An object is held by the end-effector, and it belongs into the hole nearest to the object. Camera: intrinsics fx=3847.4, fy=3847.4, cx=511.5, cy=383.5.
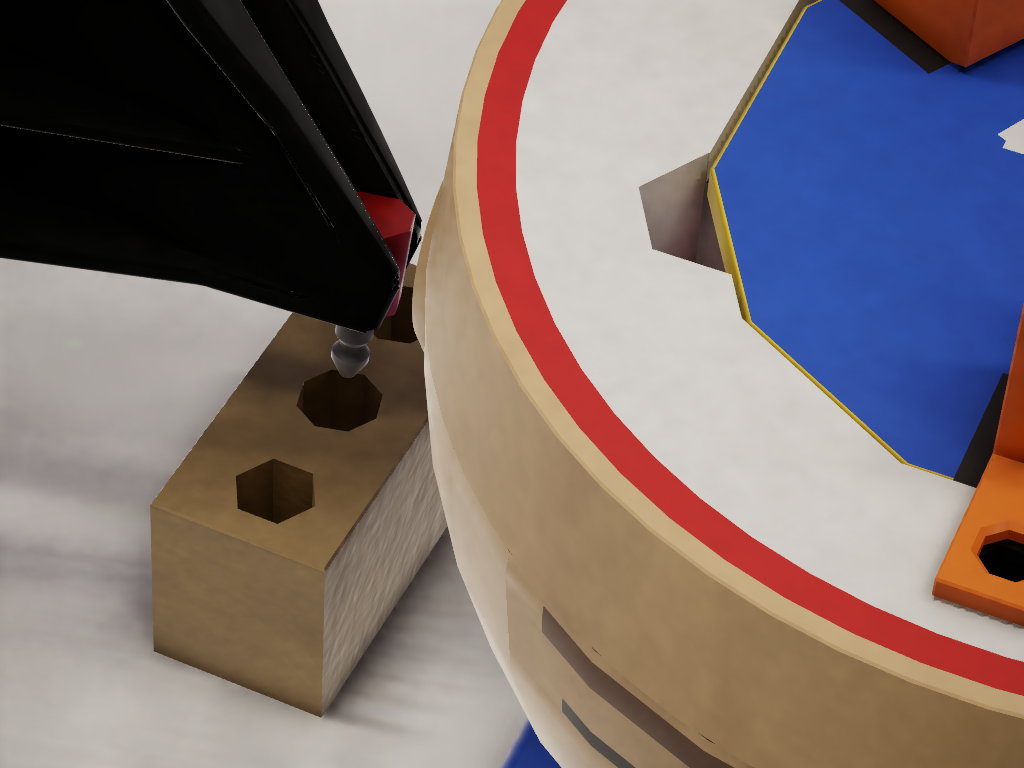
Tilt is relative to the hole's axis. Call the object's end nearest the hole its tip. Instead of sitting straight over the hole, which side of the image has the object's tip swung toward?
Left
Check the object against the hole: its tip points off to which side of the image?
Left
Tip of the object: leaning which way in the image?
Left
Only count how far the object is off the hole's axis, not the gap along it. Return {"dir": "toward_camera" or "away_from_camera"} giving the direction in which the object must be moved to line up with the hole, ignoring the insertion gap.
{"dir": "away_from_camera"}
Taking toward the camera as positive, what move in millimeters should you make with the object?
-5.8 mm
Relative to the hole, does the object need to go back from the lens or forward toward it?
Back from the lens, 5.8 mm.
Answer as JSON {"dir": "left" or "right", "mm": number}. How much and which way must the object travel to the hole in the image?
{"dir": "left", "mm": 1.0}
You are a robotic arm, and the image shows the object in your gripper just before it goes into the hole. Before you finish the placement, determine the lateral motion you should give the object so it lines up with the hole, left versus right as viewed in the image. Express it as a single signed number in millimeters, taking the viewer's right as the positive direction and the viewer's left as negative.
-1.0 mm
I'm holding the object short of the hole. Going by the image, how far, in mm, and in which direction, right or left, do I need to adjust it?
1.0 mm, left
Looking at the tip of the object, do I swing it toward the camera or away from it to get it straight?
Away
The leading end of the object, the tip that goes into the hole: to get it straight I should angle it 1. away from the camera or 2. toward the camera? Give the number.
1
